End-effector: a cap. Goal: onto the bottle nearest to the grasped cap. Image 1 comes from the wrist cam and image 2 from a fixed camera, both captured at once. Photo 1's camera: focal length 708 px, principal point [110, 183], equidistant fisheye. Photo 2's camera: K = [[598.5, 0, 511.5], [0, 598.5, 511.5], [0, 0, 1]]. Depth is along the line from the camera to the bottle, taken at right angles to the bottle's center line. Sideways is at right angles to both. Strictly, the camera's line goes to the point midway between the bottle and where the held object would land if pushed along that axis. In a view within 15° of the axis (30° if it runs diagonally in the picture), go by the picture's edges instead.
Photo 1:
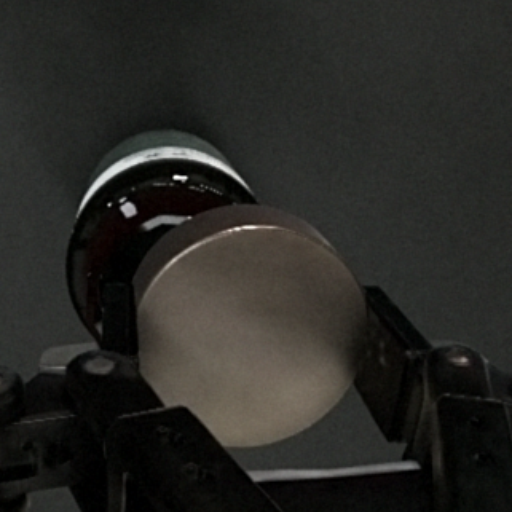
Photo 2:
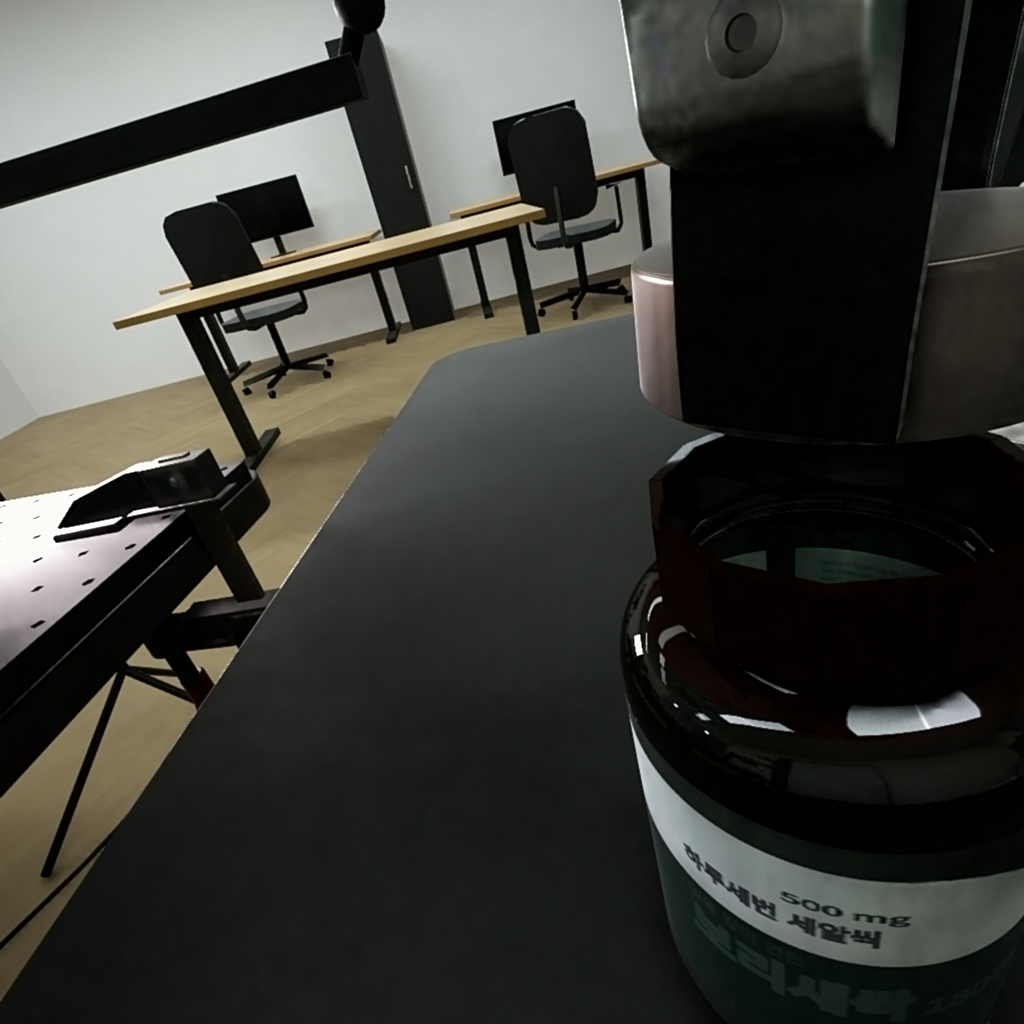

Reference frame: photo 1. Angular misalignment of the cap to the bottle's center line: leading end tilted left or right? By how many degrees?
Left, 1 deg

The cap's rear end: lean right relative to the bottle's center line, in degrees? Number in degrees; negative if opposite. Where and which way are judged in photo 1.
1

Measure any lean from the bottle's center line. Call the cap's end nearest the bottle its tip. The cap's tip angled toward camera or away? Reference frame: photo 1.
toward

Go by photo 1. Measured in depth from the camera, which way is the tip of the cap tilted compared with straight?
Toward the camera

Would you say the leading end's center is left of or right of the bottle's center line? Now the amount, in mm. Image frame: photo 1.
Right, 13.9 mm

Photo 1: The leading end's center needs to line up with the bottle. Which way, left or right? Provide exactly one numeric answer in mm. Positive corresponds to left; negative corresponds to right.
13.9
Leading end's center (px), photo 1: [238, 312]
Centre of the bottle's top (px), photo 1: [178, 305]
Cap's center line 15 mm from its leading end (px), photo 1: [249, 340]
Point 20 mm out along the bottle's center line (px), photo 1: [183, 337]
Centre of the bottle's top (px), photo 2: [827, 480]
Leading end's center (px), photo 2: [834, 364]
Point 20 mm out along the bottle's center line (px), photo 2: [832, 333]
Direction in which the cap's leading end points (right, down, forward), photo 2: [0.17, 0.86, 0.49]
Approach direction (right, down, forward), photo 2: [0.22, 0.85, 0.48]
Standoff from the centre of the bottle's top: 11.1 mm
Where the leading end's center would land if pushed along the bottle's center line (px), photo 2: [831, 434]
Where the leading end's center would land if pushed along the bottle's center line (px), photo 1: [232, 296]
